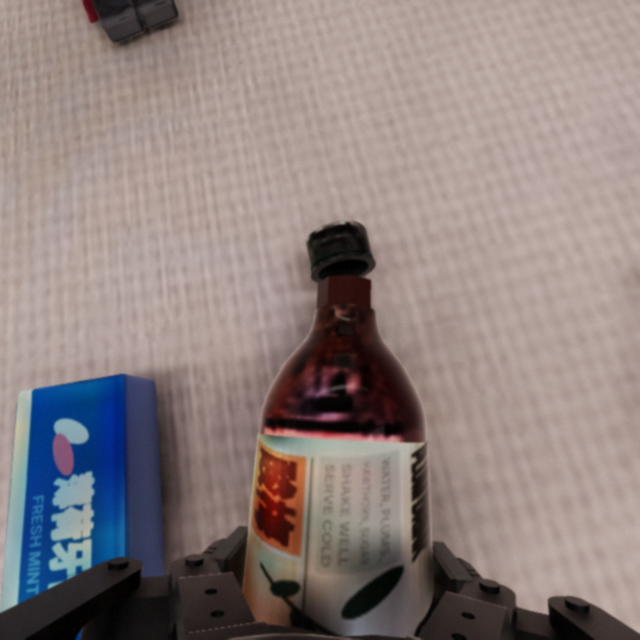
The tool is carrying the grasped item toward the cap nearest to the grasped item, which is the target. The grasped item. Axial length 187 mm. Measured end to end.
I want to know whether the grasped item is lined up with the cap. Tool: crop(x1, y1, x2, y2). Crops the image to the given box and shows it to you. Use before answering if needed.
crop(250, 230, 550, 530)
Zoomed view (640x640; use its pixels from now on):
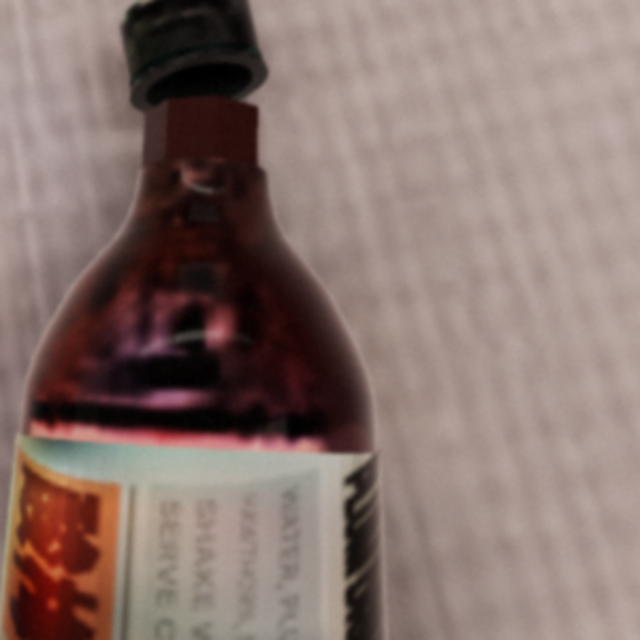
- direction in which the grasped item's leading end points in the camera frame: [0.05, -0.96, 0.27]

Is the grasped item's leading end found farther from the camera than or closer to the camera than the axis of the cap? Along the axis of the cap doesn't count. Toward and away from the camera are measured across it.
closer

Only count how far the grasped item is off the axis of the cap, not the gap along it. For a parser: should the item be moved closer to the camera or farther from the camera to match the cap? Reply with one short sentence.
It should be moved farther from the camera.

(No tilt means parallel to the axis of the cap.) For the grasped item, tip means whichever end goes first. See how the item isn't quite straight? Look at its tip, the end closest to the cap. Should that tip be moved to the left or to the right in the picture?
Left

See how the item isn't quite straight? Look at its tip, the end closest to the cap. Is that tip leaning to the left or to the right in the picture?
Right
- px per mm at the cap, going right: 4.8
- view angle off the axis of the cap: 67.7 degrees
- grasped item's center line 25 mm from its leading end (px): [201, 242]
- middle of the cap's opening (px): [199, 87]
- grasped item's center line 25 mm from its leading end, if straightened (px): [231, 240]
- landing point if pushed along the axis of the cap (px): [195, 71]
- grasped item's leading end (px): [205, 117]
